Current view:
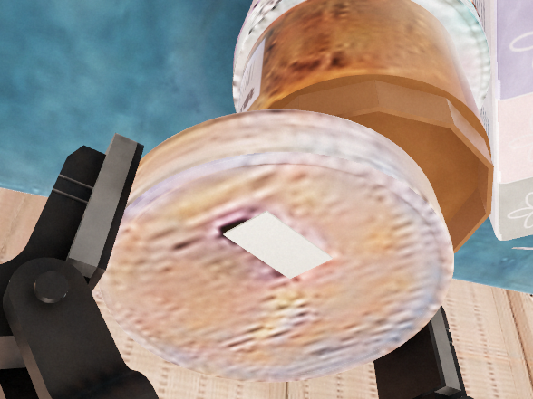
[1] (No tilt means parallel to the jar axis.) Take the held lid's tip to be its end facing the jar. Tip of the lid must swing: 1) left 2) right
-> 2

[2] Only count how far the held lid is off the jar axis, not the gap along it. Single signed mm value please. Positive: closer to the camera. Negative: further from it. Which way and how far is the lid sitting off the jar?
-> 10.0

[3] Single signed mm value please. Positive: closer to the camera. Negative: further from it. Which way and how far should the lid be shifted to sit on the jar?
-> -10.0

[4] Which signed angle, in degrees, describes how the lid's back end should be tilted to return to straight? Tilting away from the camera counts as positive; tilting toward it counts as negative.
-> +6.4°

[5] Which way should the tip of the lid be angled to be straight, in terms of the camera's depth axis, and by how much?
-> Toward the camera, 6.4°

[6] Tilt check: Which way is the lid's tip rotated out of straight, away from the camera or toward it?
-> The tip is rotated 6.4° away from the camera.

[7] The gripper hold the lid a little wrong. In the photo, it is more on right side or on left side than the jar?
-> Left side

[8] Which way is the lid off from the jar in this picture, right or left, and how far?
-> Left, 23.7 mm

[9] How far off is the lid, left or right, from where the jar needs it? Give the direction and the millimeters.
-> 23.7 mm left
